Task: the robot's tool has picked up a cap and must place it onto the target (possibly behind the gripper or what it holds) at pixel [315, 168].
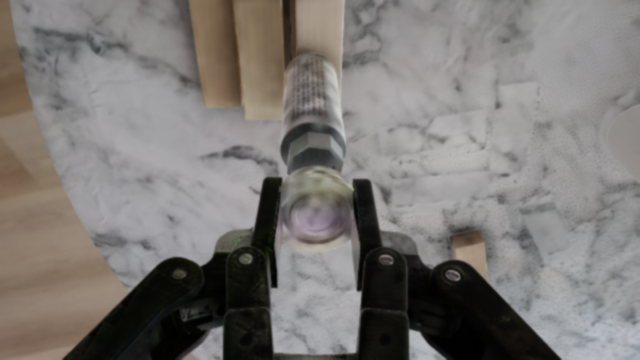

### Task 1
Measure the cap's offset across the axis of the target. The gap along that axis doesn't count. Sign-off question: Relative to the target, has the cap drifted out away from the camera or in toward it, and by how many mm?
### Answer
Out away from the camera, 2.6 mm

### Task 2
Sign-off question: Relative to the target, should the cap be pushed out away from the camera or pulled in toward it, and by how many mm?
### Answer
In toward the camera, 2.6 mm

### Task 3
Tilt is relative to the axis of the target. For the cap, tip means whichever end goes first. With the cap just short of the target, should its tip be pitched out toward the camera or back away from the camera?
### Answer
Out toward the camera

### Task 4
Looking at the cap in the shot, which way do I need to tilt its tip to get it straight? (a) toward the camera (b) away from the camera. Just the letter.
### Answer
a

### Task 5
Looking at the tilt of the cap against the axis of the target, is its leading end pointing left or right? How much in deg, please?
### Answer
right, 1°
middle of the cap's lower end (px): x=315, y=196
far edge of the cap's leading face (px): x=316, y=224
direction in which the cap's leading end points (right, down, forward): [-0.01, -0.56, 0.83]
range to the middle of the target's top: 19.5 cm
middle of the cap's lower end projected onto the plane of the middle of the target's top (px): x=314, y=173
